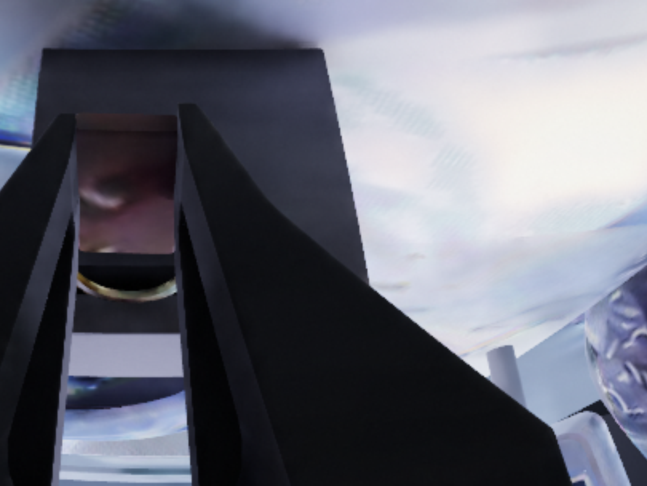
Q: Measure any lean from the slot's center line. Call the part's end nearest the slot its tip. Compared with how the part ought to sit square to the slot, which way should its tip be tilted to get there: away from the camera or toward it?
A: Away from the camera
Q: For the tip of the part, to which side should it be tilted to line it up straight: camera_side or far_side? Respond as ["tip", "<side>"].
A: ["tip", "far_side"]
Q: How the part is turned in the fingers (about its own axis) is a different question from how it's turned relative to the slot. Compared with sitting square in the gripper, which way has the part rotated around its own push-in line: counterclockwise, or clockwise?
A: It has rotated clockwise, by 2 degrees.
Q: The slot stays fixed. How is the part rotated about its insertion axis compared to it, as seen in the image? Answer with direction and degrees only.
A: clockwise 2 degrees
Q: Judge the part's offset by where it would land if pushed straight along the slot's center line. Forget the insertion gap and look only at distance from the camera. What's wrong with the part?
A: Too close to the camera.
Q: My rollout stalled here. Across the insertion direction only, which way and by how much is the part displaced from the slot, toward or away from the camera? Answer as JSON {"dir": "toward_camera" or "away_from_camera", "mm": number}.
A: {"dir": "toward_camera", "mm": 4.4}
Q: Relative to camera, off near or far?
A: Near
